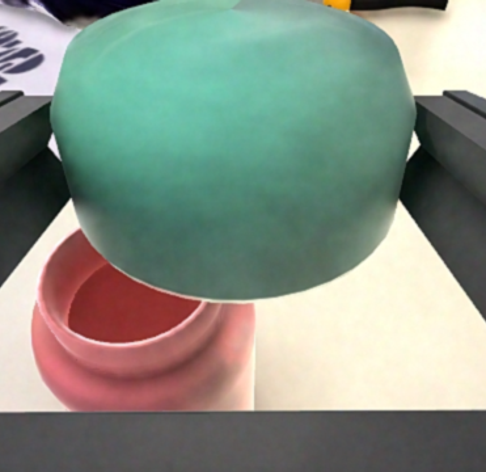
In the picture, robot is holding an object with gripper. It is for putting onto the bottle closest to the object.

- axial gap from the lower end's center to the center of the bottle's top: 38.5 mm
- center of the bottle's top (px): (130, 271)
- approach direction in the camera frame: [0.00, 0.64, 0.77]
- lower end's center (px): (235, 189)
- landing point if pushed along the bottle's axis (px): (238, 280)
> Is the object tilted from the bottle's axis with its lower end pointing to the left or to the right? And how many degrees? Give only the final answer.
2° left
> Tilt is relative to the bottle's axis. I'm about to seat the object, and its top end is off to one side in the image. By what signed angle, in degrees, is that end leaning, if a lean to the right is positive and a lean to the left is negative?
2°
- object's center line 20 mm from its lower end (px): (233, 114)
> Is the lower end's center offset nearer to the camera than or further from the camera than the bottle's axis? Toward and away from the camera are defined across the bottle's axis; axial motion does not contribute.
nearer
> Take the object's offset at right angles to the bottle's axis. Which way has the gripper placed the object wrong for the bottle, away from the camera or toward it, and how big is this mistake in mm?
Toward the camera, 11.3 mm.
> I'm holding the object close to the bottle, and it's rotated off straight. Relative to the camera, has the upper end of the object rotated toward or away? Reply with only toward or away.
away
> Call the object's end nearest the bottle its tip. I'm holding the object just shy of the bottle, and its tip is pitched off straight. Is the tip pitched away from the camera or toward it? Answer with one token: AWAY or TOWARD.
TOWARD
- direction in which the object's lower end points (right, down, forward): [0.00, 0.72, 0.69]
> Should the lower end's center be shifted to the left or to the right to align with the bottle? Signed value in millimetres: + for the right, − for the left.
-31.8
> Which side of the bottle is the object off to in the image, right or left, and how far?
Right, 31.8 mm
